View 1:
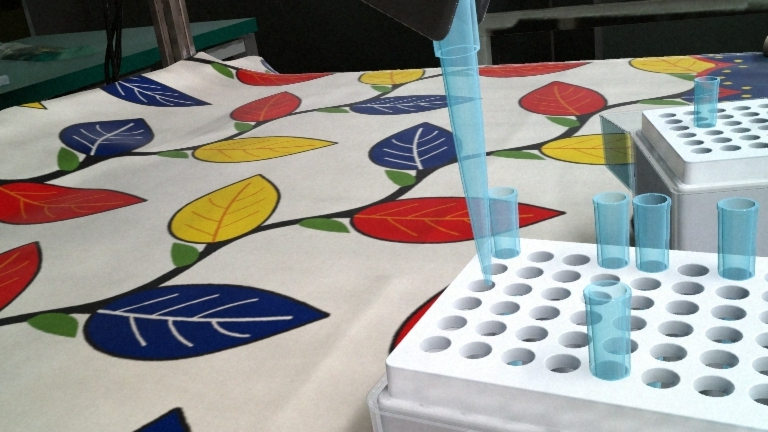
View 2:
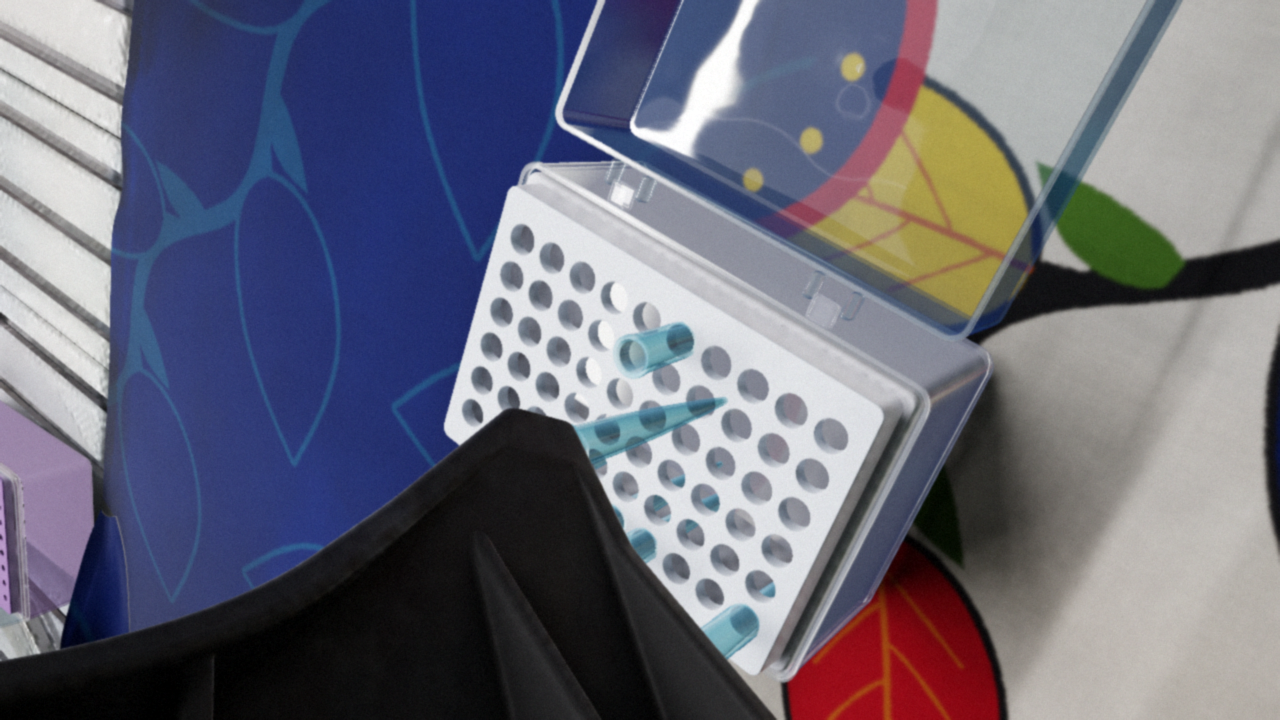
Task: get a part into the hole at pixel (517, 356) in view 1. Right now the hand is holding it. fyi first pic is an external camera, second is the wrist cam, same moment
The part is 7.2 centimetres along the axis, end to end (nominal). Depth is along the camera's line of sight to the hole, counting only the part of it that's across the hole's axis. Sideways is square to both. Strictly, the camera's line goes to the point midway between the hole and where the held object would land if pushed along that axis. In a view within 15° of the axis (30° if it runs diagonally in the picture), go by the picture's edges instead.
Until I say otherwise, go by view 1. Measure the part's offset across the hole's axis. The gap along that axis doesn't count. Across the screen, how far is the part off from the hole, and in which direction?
5.2 mm to the left
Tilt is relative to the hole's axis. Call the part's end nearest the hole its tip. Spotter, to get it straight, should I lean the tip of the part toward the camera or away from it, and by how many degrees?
Toward the camera, 4°
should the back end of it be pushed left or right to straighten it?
right
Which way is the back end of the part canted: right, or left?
It's canted left.
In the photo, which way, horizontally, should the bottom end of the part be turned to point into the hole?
Left
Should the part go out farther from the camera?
Yes
